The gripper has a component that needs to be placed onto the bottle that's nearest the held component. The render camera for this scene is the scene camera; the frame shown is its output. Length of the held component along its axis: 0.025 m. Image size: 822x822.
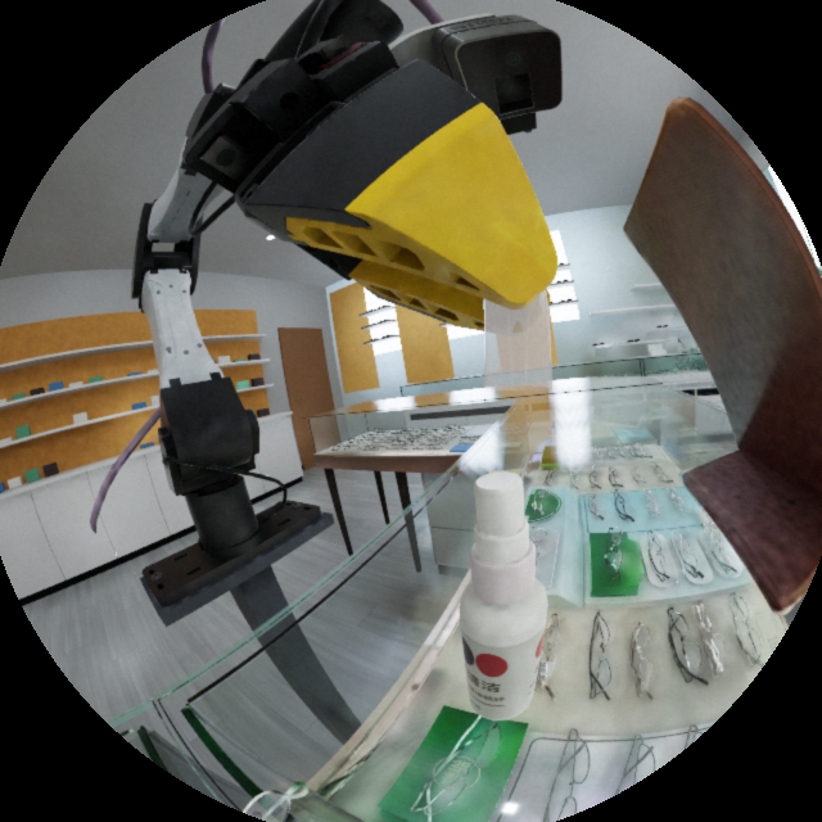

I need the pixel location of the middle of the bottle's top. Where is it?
(498, 480)
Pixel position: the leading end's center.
(518, 388)
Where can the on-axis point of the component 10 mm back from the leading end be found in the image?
(517, 346)
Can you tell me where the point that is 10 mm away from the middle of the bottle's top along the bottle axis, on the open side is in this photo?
(494, 442)
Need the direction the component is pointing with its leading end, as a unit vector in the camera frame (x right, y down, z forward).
[-0.03, 1.00, 0.01]
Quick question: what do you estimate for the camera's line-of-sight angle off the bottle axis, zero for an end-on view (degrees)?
67.7
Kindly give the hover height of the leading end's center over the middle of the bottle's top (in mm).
22.6
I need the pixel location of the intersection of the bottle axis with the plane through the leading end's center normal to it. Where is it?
(488, 391)
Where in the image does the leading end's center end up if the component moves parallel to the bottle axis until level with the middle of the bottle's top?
(525, 478)
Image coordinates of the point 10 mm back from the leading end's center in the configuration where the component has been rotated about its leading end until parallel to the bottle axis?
(512, 346)
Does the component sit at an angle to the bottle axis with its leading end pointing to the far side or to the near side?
Near side
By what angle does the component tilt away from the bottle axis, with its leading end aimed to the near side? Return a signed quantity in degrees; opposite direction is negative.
9.8
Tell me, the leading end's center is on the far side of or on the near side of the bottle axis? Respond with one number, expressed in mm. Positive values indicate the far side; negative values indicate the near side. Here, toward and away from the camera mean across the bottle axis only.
-0.9
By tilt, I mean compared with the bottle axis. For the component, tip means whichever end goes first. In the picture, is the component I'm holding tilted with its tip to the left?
Yes
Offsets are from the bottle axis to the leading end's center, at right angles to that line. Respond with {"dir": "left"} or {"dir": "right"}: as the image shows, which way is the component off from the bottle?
{"dir": "right"}
